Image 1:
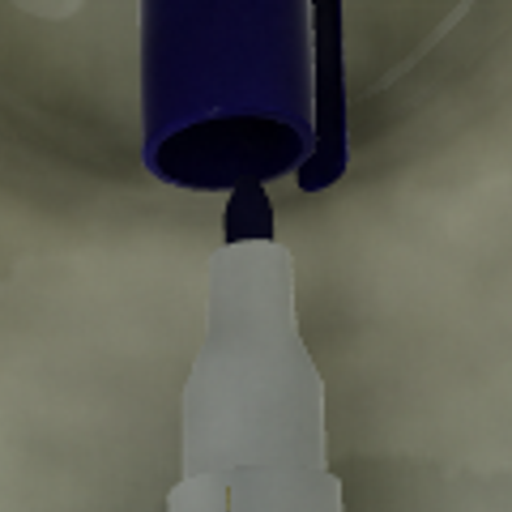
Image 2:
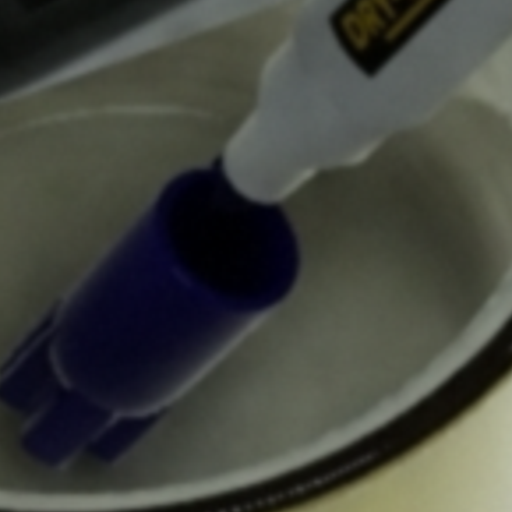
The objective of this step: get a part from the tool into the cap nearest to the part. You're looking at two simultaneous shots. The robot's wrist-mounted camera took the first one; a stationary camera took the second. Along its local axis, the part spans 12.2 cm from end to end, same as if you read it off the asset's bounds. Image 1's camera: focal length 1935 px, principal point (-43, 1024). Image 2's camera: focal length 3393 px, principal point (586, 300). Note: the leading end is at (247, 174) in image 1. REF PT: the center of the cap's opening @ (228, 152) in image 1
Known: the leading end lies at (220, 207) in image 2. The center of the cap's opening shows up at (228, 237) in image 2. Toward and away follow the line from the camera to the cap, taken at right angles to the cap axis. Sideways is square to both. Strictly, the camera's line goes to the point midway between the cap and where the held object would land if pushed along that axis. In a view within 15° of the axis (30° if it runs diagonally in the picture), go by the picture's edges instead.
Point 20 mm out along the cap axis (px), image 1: (234, 371)
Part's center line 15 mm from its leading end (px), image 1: (251, 341)
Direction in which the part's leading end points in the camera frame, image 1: [-0.02, -1.00, 0.03]
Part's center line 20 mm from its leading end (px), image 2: (322, 103)
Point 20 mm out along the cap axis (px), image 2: (331, 135)
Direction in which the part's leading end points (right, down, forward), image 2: [-0.54, 0.45, 0.71]
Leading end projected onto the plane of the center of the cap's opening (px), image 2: (204, 223)
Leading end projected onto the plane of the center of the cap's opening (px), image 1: (246, 138)
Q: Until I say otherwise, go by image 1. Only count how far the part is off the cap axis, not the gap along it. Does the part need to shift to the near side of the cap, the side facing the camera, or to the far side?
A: far
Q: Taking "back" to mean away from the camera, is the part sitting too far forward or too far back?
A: too far forward
